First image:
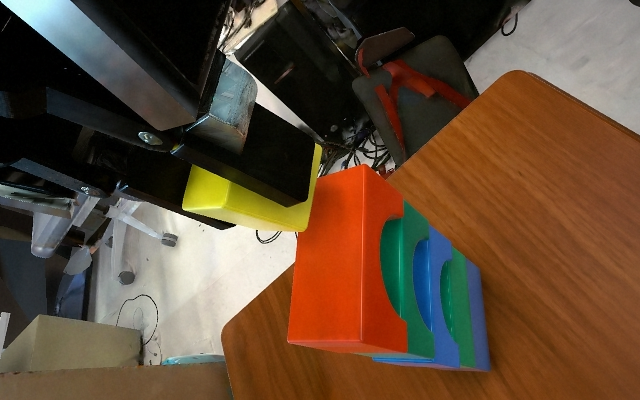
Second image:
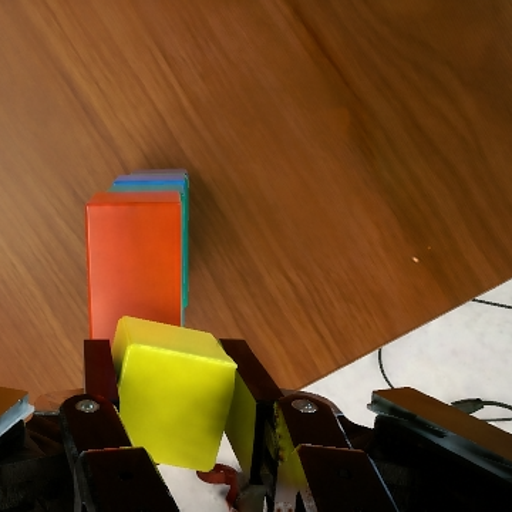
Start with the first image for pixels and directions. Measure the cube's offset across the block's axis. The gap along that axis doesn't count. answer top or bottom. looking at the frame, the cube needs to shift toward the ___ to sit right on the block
bottom
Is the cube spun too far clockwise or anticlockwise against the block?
clockwise
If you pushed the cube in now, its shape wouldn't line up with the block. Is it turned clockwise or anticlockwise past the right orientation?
It's turned clockwise past it.
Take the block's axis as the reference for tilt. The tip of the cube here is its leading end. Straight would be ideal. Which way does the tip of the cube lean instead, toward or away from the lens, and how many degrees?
Toward the lens, 5°
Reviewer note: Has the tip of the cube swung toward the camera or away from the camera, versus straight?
The tip has swung 5° toward the camera.
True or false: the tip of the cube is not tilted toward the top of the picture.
False
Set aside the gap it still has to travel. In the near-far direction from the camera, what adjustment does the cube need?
Move it nearer the camera.
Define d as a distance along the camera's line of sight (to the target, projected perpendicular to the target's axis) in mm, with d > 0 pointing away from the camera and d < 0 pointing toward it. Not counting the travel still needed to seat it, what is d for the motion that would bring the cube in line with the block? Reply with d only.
-15
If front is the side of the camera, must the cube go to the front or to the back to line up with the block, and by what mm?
To the front, 15 mm.
